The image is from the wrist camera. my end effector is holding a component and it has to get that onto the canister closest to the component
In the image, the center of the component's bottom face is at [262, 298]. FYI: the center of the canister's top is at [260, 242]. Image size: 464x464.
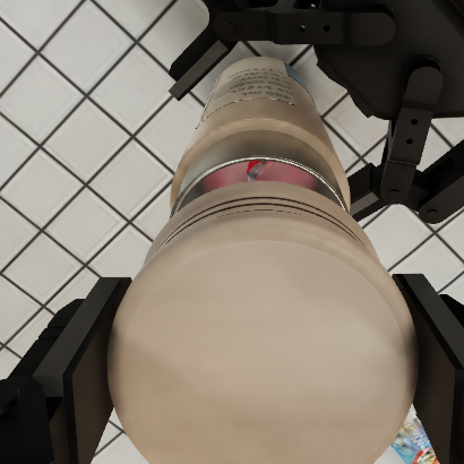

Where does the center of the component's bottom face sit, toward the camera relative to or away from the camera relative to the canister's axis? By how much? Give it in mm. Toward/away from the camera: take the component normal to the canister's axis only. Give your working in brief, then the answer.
Leading end at [262, 298], canister at [260, 242]
Gap along the axis ≈ 21.2 mm
Pushed straight on, it lands at [261, 255]
Its miss has a component of 12.2 px away from the camera
Scale that way ≈ 2.91 px/mm
Offset = 12.2 / 2.91 = 4.2 mm
Answer: away, 4.2 mm
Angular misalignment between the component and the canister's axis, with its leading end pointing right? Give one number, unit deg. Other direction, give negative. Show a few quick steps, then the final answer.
Leading end at [262, 298]
30 mm back along its center line: [263, 374]
If it were straight, that would be at [262, 391]
The difference has a component of 1.0 px right
At about 4.91 px/mm, that's 1.0 / 4.91 = 0.2 mm
Its back end leans asin(0.2 / 30) = 0° that way
Answer: 0
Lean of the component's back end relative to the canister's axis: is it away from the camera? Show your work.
If it were straight, the component would be seen about 36° from end-on
It's seen about 29° from end-on
Its back end leans 36 - 29 = 7° toward the camera, so its leading end points away from the camera
Answer: no
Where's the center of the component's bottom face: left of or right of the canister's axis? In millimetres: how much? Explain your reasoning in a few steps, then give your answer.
Leading end at [262, 298], canister at [260, 242]
Gap along the axis ≈ 21.2 mm
Pushed straight on, it lands at [261, 255]
Its miss has a component of 1.6 px right
Scale that way ≈ 3.28 px/mm
Offset = 1.6 / 3.28 = 0.5 mm
Answer: right, 0.5 mm
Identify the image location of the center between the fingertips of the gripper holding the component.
[262, 311]
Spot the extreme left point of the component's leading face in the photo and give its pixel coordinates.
[139, 299]
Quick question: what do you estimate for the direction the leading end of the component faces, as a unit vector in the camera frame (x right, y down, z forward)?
[-0.02, -0.15, 0.99]
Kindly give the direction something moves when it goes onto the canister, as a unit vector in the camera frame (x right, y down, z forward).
[-0.01, -0.28, 0.96]
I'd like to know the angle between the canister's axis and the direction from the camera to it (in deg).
30°
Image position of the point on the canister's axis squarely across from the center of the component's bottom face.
[260, 285]
